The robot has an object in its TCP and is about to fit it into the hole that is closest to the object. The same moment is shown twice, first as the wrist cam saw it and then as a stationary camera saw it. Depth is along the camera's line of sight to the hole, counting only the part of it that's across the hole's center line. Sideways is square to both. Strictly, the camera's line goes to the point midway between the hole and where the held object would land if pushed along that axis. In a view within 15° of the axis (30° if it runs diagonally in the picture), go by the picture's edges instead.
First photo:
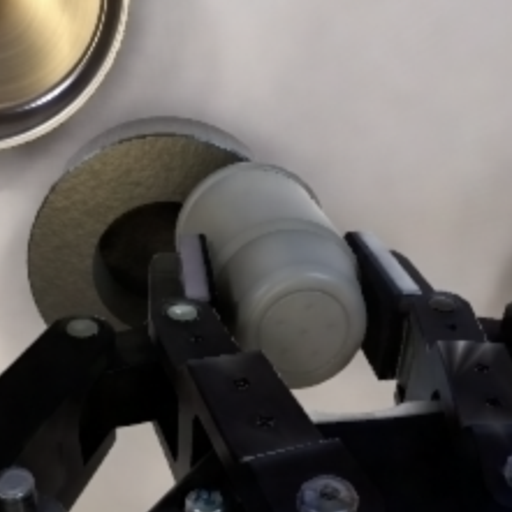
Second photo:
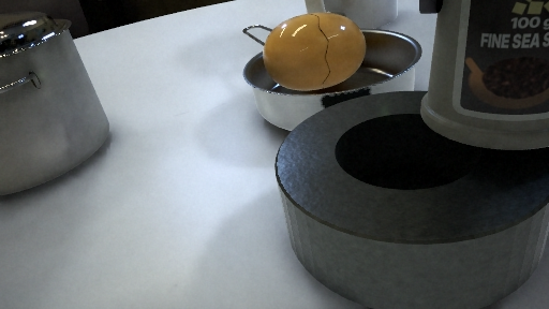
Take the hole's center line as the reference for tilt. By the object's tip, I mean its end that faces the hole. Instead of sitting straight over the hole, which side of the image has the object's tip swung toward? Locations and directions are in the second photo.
Left
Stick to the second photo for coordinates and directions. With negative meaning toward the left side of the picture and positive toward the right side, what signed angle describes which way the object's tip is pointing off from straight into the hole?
-2°
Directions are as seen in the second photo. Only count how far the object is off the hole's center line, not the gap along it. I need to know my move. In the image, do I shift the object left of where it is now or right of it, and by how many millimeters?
Left of it, 27.1 mm
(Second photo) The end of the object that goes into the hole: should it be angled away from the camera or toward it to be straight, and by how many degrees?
Away from the camera, 4°
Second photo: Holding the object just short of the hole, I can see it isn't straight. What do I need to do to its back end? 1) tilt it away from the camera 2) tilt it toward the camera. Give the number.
2
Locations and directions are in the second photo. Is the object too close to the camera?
No.
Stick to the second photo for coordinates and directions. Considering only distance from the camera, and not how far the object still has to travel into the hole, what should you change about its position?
Move it closer to the camera
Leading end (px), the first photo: (250, 234)
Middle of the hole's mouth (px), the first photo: (165, 271)
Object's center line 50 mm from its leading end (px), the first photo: (283, 295)
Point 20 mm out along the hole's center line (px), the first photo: (165, 298)
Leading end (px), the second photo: (494, 117)
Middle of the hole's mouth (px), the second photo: (404, 146)
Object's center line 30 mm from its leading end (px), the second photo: (510, 23)
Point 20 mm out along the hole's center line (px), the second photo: (404, 92)
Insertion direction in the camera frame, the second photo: [0.17, 0.83, 0.53]
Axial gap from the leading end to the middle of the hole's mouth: 5.6 mm
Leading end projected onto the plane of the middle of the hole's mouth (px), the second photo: (492, 131)
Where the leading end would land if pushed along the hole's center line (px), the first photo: (247, 228)
